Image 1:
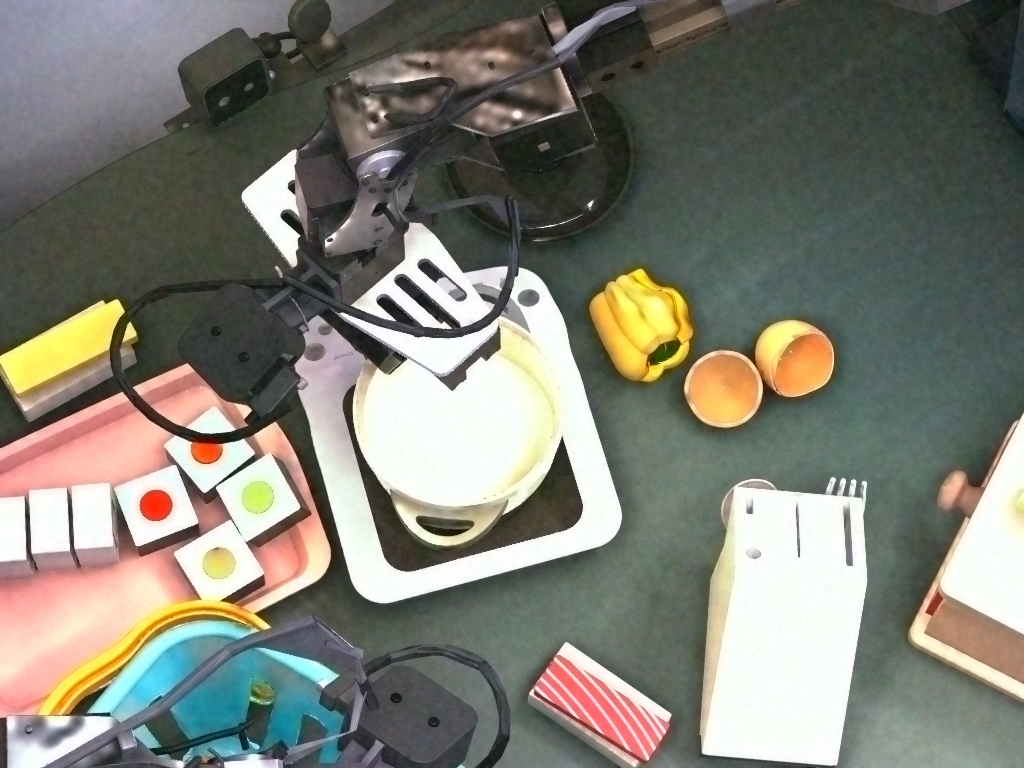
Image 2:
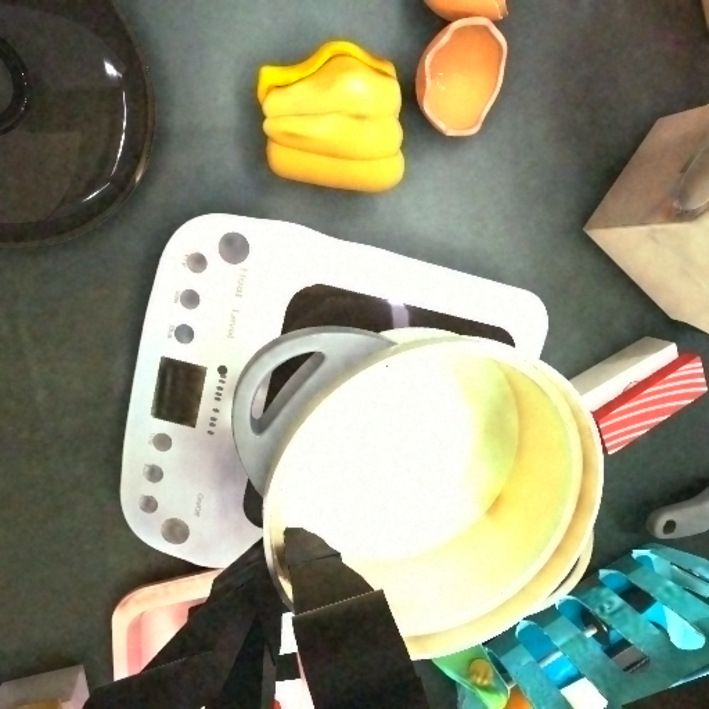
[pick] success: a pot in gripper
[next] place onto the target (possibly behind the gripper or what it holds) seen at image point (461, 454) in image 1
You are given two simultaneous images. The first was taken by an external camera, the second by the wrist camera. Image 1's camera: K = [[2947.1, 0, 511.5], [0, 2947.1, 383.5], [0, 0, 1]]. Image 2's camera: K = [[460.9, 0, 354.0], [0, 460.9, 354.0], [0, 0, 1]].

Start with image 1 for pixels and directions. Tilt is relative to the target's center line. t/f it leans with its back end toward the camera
false

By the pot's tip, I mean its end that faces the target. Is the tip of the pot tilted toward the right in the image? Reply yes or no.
yes

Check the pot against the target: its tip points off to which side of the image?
Right

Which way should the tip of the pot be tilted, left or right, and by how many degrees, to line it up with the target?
Left, 3 degrees

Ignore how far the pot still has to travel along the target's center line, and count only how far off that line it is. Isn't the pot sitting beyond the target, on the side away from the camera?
Yes

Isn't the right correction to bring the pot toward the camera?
Yes
